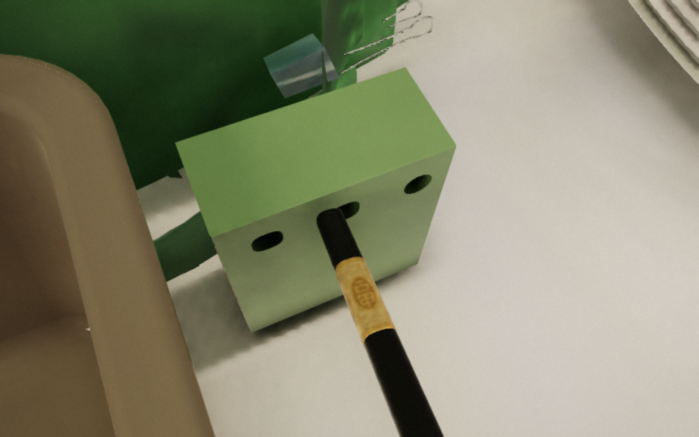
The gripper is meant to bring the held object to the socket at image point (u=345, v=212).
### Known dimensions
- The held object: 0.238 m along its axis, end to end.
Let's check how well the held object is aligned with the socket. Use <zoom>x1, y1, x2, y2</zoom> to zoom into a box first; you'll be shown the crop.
<zoom>220, 140, 400, 320</zoom>
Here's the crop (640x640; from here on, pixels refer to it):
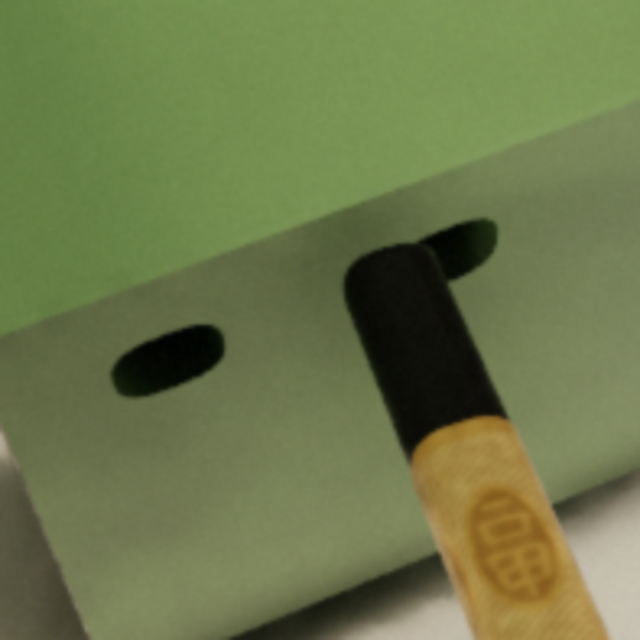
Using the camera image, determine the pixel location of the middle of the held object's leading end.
[388, 276]
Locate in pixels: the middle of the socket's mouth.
[445, 256]
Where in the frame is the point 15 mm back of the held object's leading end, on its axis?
[454, 431]
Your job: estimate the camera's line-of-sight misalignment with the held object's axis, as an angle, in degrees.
45
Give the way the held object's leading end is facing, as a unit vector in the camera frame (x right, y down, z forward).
[-0.30, -0.65, 0.70]
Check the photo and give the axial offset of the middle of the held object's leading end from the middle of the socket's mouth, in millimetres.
4.1
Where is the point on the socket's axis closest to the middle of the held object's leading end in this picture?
[468, 302]
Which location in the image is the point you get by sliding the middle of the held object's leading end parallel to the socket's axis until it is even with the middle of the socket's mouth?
[365, 227]
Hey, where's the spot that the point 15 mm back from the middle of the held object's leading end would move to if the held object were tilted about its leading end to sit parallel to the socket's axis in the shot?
[480, 463]
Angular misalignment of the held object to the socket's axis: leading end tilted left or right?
right
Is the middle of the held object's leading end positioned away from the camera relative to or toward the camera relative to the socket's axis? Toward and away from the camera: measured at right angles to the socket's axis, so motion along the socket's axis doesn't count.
toward
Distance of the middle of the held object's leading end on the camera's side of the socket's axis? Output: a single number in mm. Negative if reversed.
9.8
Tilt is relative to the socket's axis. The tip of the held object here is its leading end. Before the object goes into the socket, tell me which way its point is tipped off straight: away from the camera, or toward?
Away
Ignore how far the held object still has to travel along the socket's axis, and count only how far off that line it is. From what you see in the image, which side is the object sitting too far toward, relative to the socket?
The left
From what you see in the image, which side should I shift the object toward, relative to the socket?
The right
